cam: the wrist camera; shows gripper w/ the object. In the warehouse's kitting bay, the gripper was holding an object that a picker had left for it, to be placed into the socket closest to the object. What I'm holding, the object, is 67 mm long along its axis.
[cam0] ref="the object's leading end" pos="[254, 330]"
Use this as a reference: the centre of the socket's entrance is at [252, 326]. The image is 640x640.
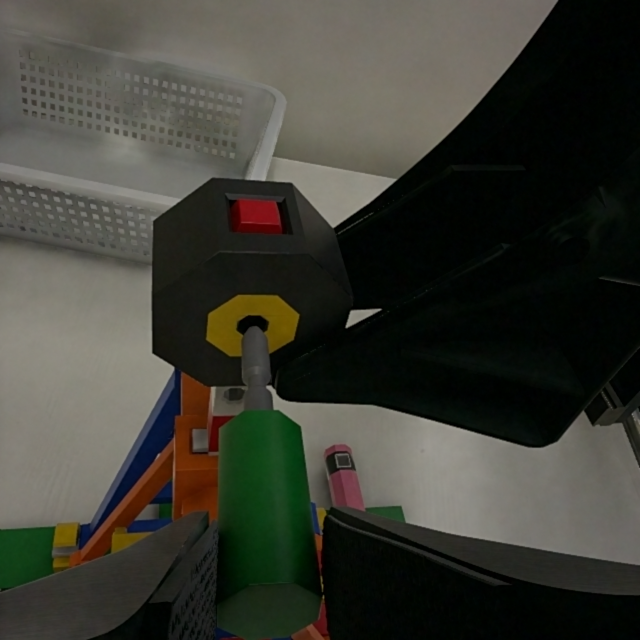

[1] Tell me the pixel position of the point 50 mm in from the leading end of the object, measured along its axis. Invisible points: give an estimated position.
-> [263, 513]
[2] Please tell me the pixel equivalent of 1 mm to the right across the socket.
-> 4.1
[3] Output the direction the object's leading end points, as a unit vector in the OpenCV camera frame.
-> [-0.12, -0.59, 0.80]
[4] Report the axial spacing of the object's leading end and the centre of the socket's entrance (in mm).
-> 7 mm
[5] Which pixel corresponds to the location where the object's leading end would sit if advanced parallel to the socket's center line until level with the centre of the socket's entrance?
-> [250, 308]
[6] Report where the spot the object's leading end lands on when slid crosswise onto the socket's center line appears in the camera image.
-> [255, 349]
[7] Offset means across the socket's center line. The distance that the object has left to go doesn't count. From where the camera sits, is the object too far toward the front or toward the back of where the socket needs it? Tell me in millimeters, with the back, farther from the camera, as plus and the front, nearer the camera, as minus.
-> -7 mm
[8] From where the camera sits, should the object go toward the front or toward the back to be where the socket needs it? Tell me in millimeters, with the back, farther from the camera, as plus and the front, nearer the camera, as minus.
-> +7 mm
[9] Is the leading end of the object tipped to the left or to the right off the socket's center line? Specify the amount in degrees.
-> Right, 3°
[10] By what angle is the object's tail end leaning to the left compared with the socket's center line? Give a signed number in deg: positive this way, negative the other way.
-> 3
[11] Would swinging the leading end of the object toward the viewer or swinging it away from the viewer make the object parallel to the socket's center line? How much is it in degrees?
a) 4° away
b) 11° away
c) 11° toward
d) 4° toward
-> c
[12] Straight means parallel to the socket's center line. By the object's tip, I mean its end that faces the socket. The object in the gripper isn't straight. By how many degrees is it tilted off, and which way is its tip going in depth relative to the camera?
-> 11°, tip away from the camera
